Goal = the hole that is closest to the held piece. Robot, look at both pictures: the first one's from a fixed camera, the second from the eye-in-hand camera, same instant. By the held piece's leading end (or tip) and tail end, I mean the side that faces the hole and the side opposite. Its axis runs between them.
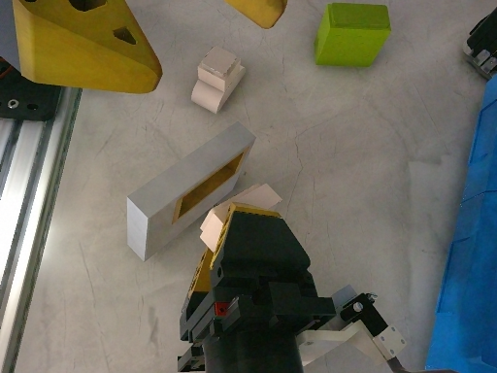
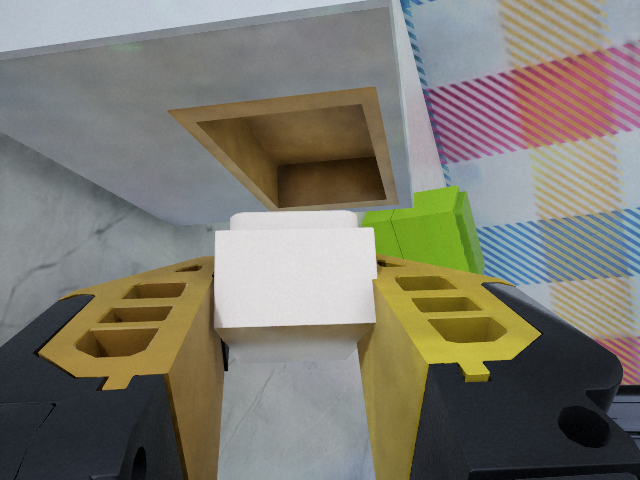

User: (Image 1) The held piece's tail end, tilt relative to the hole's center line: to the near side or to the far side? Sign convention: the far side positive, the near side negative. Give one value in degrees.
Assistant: -4
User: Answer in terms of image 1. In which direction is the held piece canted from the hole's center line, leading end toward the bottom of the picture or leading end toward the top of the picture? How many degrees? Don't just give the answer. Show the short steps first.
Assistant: Leading end at [230, 204]
10 mm back along its center line: [238, 213]
If it were straight, that would be at [239, 213]
The difference has a component of 0.7 px toward the bottom of the picture
At about 1.26 px/mm, that's 0.7 / 1.26 = 0.6 mm
Its tail end leans asin(0.6 / 10) = 3° that way, so its leading end points toward the top of the picture
Answer: 3° up
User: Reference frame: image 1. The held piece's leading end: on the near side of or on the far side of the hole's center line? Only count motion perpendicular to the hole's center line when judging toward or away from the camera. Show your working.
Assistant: Image 1: leading end at [230, 204], hole at [211, 184]
Image 2: leading end at [292, 252], hole at [309, 168]
Let g be the gap along the axis, d the offset away from image 1's camera, and s the offset downward in image 1
s ≈ 1.1 mm
In image 1 it looks 22.0 mm out along the axis: 0.97 g + 0.25 d = 22.0
In image 2 it looks -4.9 mm across the axis (right is positive): -0.76 d - 0.65 s = -4.9
Solving: g = 21.3 mm, d = 5.5 mm
Answer: far side
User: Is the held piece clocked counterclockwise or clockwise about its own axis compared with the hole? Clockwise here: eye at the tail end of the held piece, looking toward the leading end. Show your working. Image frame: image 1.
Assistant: Across its leading end, its midline runs from [204, 219] to [252, 191]
Matched to the hole, that would run from [202, 224] to [255, 186]
So it's rolled about 14° clockwise
Answer: clockwise
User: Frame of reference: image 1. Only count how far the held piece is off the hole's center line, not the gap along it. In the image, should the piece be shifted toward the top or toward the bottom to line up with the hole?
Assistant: Toward the top
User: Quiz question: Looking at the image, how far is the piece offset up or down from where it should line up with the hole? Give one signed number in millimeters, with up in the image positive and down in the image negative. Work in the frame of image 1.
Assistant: -1.1 mm
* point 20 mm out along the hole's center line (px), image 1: [229, 201]
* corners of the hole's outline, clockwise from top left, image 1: [183, 197], [244, 151], [234, 174], [177, 218]
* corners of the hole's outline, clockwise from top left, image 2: [195, 122], [361, 103], [386, 199], [278, 208]
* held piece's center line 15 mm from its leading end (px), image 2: [294, 310]
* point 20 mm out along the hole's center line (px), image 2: [311, 244]
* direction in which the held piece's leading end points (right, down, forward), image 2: [-0.04, -0.95, 0.31]
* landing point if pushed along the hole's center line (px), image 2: [291, 172]
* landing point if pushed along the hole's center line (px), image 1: [211, 186]
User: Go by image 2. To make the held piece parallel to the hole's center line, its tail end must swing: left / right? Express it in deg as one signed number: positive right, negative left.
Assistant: -1
